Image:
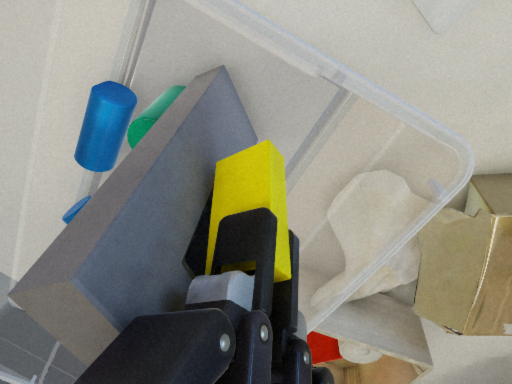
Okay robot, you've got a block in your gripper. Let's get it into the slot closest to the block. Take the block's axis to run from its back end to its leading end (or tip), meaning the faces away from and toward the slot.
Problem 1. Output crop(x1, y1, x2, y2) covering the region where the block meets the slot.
crop(70, 100, 350, 380)
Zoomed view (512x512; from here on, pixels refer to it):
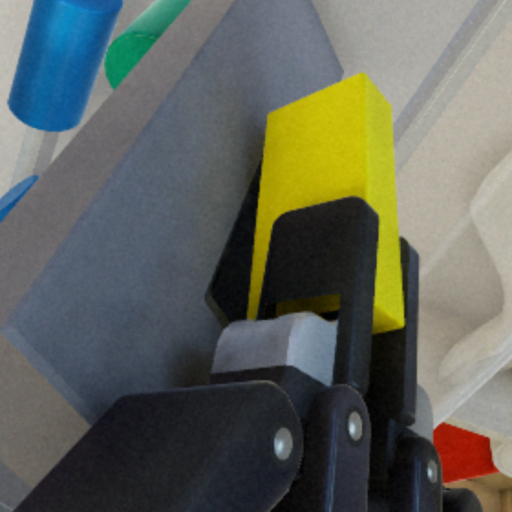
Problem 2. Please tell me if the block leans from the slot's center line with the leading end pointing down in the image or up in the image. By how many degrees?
down, 4.0°
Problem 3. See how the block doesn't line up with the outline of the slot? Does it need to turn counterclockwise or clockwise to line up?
clockwise
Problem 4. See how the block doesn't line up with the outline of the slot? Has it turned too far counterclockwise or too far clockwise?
counterclockwise
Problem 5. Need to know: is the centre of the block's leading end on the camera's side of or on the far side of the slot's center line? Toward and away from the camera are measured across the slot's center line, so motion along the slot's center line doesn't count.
camera's side
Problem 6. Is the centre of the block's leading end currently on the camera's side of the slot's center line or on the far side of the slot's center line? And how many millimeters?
camera's side, 7.0 mm
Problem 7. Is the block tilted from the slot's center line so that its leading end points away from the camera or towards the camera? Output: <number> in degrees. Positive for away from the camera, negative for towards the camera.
6.4
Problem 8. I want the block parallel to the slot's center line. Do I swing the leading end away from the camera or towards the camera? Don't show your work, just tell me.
towards
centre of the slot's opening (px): [265, 226]
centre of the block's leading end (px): [275, 224]
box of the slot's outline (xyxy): [208, 128, 303, 354]
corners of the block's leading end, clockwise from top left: [265, 112], [298, 143], [286, 357], [243, 333]
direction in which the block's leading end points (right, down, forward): [-0.85, 0.32, 0.42]
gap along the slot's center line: 6.1 mm
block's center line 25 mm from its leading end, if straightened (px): [374, 199]
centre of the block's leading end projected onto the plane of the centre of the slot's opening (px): [252, 230]
